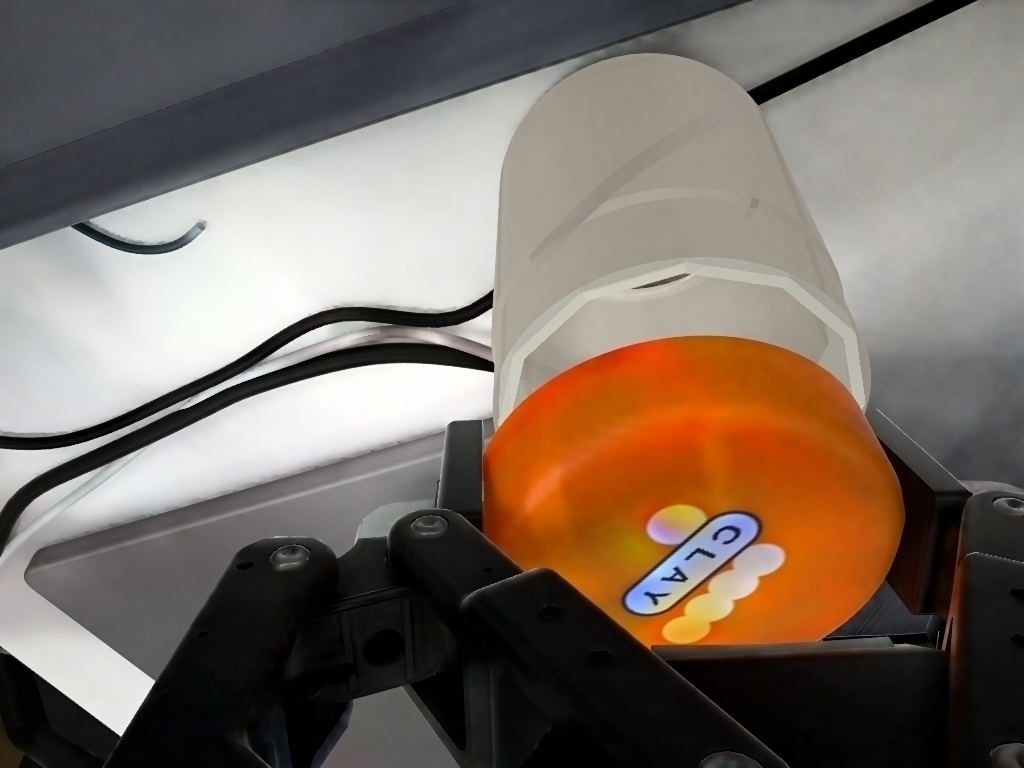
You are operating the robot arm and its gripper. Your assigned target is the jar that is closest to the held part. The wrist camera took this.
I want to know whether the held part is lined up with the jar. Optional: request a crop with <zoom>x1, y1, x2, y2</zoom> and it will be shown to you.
<zoom>380, 150, 990, 760</zoom>
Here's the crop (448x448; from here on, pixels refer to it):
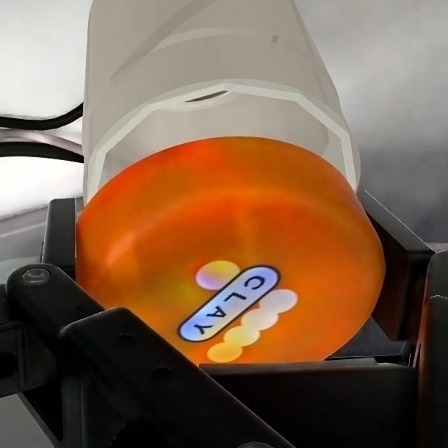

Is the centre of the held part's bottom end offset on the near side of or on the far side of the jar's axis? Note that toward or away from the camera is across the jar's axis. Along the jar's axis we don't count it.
far side

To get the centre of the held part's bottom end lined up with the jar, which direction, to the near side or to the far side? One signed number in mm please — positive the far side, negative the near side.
-12.5

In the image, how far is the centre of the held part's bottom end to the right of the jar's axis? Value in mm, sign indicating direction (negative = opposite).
-3.7

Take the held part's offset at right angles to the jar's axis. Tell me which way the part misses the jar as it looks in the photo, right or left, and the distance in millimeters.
Left, 3.7 millimeters

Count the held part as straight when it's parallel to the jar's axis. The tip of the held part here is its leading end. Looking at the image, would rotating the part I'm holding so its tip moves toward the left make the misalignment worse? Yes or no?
Yes

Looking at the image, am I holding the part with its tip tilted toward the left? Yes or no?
Yes

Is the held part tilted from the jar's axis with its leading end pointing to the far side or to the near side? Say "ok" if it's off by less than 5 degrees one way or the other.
ok

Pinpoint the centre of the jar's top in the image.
(218, 193)

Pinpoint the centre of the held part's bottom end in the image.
(213, 250)

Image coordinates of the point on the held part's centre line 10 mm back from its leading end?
(221, 281)

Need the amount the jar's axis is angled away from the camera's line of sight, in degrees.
45

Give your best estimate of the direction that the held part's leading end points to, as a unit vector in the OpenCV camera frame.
[-0.04, -0.64, 0.77]

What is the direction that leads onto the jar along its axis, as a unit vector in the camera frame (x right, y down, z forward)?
[0.02, -0.67, 0.75]

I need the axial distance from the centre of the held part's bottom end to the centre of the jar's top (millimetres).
6.8

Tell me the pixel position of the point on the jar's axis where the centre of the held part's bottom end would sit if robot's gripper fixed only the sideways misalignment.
(222, 213)

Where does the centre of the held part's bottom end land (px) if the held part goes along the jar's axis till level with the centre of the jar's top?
(210, 230)
